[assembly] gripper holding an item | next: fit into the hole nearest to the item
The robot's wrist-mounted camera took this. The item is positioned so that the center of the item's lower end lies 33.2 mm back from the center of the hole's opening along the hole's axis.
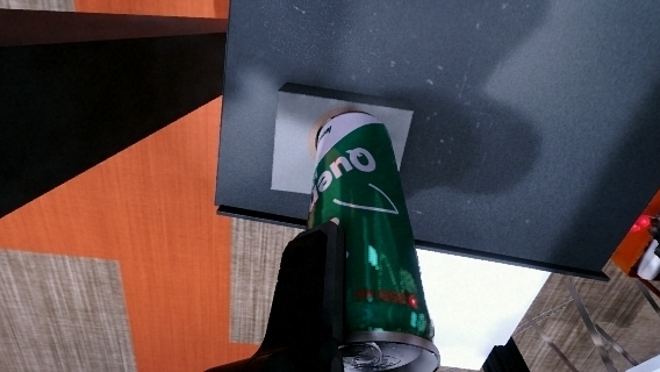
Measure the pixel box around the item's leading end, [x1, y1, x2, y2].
[322, 109, 385, 160]
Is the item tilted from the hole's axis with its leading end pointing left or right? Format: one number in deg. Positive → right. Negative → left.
-1
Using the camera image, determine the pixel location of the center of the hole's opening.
x=346, y=144
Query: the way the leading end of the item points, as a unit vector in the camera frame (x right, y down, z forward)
[-0.03, -0.55, 0.83]
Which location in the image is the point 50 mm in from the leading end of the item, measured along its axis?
x=356, y=187
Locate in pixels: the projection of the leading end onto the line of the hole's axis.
x=346, y=161
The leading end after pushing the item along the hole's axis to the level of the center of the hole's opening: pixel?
x=353, y=121
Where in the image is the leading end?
x=354, y=136
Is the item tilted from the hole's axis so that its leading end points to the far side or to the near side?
near side
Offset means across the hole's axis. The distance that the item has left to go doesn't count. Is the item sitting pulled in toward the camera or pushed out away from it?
Pulled in toward the camera, 21.3 mm.
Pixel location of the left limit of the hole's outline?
x=315, y=144
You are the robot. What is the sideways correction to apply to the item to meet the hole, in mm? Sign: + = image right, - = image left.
-6.1 mm
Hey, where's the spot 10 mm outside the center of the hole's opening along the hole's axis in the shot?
x=346, y=148
